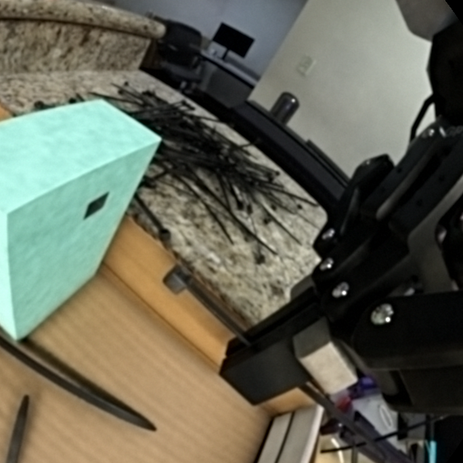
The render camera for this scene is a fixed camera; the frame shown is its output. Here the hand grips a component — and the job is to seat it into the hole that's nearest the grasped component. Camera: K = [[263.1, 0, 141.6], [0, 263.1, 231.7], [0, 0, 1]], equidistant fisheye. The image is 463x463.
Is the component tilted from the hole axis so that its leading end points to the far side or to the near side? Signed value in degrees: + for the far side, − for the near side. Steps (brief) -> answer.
If it were straight, the component would be seen about 91° from end-on
It's seen about 94° from end-on
Its back end leans 94 - 91 = 3° to the far side, so its leading end points to the near side
Answer: -3
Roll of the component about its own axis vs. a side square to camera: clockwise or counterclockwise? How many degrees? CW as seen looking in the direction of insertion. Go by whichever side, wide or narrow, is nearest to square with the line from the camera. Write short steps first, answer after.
Across its leading end, its midline runs from [164, 275] to [174, 265]
Square to the camera, that would run from [163, 277] to [174, 264]
So it's rolled about 32° counterclockwise
Answer: counterclockwise, 32 degrees
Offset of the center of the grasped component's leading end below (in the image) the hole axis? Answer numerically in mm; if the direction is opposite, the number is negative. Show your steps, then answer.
Leading end at [169, 270], hole at [96, 205]
Gap along the axis ≈ 29.7 mm
Pushed straight in, it lands at [97, 210]
Its miss has a component of 3.2 px toward the bottom of the picture
Scale that way ≈ 3.18 px/mm
Offset = 3.2 / 3.18 = 1.0 mm
Answer: 1.0
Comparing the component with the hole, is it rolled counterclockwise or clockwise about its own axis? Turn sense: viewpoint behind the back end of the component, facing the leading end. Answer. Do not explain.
clockwise
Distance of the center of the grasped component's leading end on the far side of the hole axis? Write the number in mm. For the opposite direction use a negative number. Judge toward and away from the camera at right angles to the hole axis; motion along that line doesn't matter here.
3.4
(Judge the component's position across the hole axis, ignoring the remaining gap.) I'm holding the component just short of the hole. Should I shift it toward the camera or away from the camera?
I should shift it toward the camera.
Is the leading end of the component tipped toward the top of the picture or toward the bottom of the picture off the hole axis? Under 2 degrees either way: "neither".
up
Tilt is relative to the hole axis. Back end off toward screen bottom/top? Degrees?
Toward screen bottom, 3°
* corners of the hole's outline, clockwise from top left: [89, 203], [109, 191], [102, 207], [83, 219]
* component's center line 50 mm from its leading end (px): [274, 366]
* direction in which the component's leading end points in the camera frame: [-0.73, -0.67, 0.11]
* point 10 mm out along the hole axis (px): [120, 225]
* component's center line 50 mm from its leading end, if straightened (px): [281, 362]
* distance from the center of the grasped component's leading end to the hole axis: 3.5 mm
